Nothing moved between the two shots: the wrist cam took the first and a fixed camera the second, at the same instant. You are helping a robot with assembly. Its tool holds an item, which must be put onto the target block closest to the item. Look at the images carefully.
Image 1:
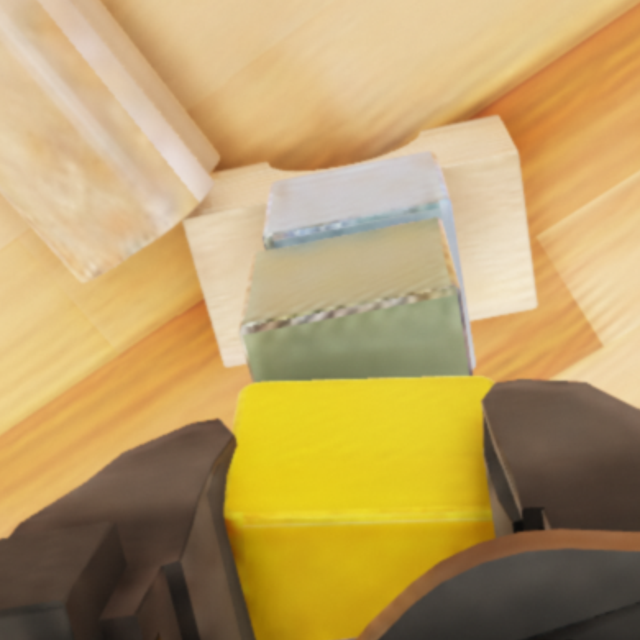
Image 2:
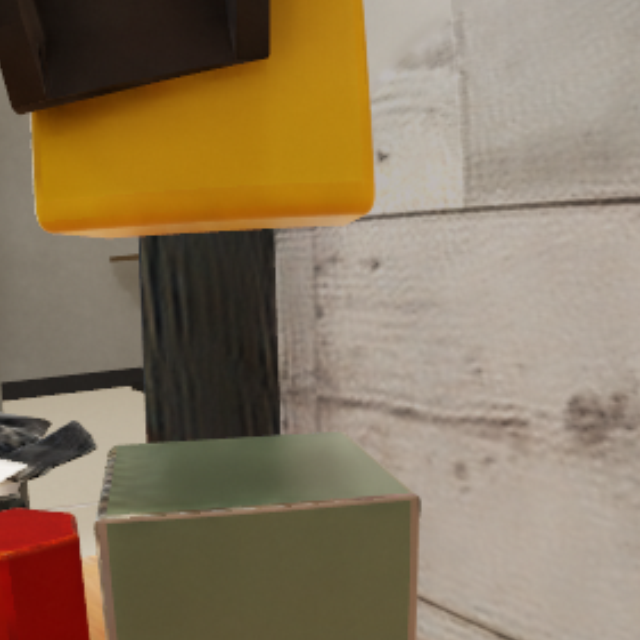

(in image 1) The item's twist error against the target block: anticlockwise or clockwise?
The twist error is clockwise.
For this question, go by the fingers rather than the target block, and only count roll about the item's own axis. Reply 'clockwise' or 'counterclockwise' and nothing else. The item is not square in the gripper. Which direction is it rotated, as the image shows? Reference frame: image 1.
clockwise
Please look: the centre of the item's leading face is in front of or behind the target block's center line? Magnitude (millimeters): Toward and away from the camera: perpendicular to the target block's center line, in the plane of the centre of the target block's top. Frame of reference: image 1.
1.7 mm in front
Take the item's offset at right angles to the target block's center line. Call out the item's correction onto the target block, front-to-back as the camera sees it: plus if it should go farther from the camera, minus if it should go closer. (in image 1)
+1.7 mm
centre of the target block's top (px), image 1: (368, 405)
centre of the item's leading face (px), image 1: (370, 487)
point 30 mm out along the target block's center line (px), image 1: (375, 524)
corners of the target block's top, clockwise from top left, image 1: (235, 327), (460, 284), (491, 476), (286, 513)
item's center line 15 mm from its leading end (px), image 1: (373, 559)
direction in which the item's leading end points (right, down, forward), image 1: [-0.03, -0.52, 0.86]
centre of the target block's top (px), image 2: (242, 466)
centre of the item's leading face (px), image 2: (216, 227)
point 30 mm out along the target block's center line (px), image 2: (230, 173)
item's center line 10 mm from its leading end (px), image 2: (211, 128)
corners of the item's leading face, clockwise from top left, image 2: (32, 233), (377, 213), (351, 226), (104, 239)
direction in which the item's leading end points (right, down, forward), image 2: [0.05, 0.98, 0.17]
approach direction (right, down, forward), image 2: [0.04, 0.99, 0.17]
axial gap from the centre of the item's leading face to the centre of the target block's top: 24.6 mm
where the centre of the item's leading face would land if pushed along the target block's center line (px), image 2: (226, 467)
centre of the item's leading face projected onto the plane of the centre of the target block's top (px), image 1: (365, 394)
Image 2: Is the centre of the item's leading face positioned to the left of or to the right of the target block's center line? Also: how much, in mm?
1.7 mm left
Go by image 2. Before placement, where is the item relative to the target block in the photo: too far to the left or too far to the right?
It's too far to the left.
